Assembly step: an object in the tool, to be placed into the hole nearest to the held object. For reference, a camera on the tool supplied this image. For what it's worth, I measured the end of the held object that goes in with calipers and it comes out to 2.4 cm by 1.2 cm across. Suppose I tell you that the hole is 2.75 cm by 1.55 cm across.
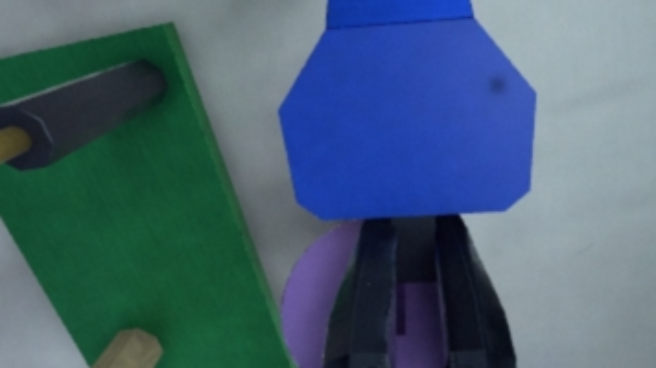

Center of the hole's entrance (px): (379, 292)
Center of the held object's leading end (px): (415, 255)
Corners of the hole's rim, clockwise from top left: (357, 255), (403, 253), (405, 335), (352, 336)
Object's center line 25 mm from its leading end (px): (411, 187)
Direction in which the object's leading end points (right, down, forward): [0.09, 0.90, 0.43]
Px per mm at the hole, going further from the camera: 3.0
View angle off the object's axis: 50°
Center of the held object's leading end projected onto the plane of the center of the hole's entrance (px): (416, 267)

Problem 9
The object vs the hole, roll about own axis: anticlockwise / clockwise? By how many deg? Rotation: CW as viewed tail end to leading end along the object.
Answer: 0°

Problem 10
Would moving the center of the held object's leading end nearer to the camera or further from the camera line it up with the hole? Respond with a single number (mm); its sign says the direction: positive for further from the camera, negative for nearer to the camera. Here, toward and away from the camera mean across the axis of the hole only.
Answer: -6.9

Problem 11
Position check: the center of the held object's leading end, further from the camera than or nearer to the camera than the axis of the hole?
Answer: Further

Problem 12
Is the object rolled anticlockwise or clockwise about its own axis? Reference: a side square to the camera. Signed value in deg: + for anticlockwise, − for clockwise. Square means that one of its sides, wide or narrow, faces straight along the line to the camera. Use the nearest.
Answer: -1

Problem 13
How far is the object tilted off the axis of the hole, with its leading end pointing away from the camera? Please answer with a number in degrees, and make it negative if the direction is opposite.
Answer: -16

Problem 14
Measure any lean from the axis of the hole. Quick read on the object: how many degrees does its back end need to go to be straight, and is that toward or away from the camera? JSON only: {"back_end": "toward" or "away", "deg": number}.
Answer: {"back_end": "toward", "deg": 16}

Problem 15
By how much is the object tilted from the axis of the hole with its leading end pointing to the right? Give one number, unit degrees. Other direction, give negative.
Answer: -1
